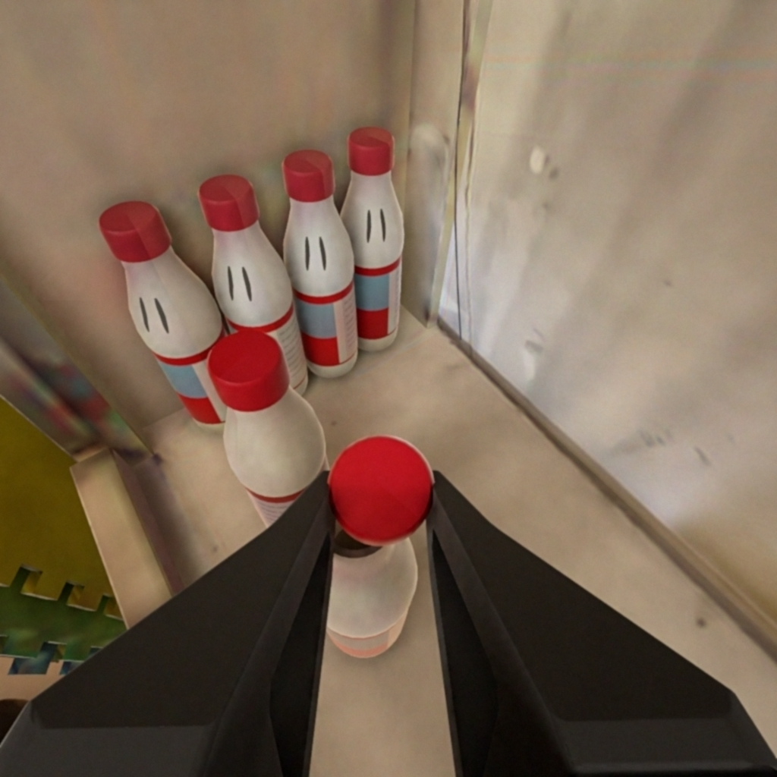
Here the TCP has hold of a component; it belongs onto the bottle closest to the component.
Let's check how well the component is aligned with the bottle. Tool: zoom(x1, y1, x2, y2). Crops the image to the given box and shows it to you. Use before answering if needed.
zoom(250, 400, 470, 620)
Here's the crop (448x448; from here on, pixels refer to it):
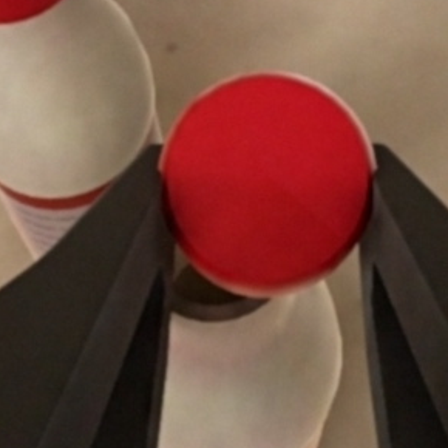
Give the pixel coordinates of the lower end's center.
(266, 191)
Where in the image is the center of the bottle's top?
(215, 236)
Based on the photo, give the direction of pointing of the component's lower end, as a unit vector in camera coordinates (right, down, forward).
[-0.02, 0.35, 0.94]
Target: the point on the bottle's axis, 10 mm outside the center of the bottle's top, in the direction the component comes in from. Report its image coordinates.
(212, 206)
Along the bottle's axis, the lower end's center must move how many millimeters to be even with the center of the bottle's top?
5.2 mm
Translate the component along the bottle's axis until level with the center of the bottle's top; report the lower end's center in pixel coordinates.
(266, 207)
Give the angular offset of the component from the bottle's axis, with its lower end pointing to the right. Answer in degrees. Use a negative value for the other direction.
+1
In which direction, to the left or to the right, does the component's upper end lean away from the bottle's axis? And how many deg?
1 deg left
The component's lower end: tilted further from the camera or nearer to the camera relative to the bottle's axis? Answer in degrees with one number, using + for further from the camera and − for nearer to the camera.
+15
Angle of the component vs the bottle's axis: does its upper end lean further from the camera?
No
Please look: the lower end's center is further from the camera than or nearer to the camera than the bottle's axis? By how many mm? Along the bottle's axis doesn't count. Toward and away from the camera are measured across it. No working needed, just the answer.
3.6 mm further
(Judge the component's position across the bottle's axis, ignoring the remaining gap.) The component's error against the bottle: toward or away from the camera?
Away
